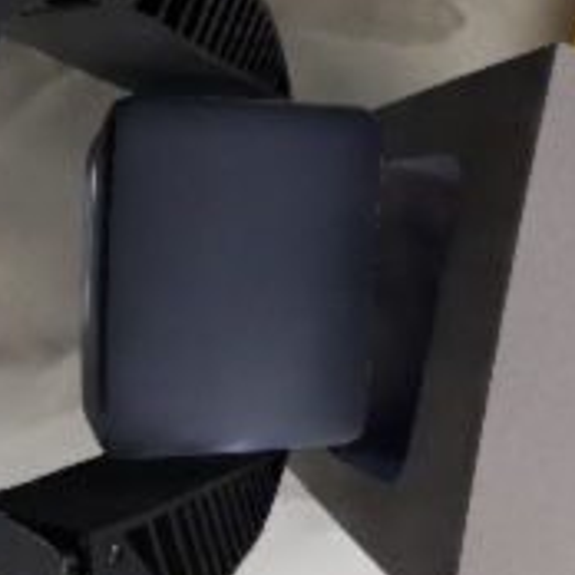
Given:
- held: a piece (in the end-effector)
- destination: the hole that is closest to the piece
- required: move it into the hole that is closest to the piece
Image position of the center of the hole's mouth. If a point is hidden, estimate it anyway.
[382, 314]
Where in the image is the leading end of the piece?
[332, 275]
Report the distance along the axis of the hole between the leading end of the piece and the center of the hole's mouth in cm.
1.18 cm
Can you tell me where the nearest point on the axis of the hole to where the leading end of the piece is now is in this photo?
[327, 303]
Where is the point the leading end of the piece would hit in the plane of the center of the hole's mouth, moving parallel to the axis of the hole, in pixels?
[388, 286]
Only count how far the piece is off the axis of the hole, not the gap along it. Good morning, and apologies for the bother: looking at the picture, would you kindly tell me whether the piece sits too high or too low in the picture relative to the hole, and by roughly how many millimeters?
Too high, by 5.5 mm
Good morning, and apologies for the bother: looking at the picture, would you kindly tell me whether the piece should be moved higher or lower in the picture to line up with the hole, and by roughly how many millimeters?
Lower, by 5.5 mm
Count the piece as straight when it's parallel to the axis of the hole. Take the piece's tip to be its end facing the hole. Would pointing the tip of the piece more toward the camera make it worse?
No
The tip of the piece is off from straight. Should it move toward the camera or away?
toward
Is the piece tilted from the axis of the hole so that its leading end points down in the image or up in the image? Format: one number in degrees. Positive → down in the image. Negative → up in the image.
-9
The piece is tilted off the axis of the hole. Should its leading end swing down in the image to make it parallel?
yes
